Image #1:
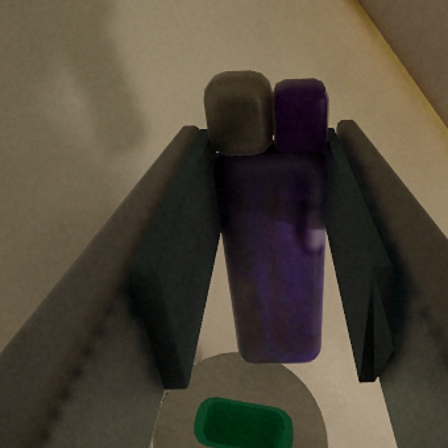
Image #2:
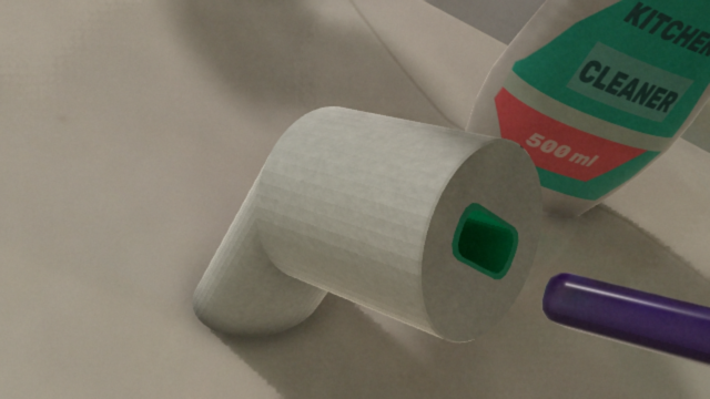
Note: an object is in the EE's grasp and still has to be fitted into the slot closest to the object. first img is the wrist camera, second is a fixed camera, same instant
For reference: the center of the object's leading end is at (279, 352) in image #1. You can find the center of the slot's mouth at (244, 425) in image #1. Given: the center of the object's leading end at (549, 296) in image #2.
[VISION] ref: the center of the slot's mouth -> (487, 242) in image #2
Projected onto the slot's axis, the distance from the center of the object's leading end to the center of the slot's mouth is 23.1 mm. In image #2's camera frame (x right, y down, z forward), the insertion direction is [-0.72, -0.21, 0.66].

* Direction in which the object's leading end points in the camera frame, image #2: [-0.87, -0.20, 0.44]
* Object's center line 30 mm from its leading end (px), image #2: (694, 334)
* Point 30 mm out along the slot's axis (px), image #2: (599, 276)
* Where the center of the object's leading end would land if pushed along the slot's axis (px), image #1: (264, 401)
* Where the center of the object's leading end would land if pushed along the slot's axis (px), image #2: (464, 268)
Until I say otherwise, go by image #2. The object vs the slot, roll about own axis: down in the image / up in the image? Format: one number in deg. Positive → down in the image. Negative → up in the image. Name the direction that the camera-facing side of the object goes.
+2.8
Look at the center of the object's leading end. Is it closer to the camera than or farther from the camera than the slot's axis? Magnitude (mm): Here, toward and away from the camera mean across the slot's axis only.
Closer, 6.1 mm
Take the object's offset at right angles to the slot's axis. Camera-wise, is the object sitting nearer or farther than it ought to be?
nearer
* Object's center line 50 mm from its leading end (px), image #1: (272, 210)
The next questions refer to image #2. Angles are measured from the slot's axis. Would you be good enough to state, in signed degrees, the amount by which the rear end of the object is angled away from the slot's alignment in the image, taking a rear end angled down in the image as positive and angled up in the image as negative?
-3.6°
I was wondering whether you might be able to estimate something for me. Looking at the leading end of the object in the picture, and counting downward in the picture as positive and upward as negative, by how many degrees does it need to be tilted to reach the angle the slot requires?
-3.6°
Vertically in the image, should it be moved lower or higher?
Higher
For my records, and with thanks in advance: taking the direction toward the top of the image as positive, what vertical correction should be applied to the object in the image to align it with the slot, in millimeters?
+7.6 mm
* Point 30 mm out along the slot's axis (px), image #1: (265, 357)
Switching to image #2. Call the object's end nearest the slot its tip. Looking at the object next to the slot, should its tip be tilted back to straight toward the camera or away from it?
Its tip should be tilted back away from the camera.
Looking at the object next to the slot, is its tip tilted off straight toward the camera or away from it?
Its tip is tilted off toward the camera.
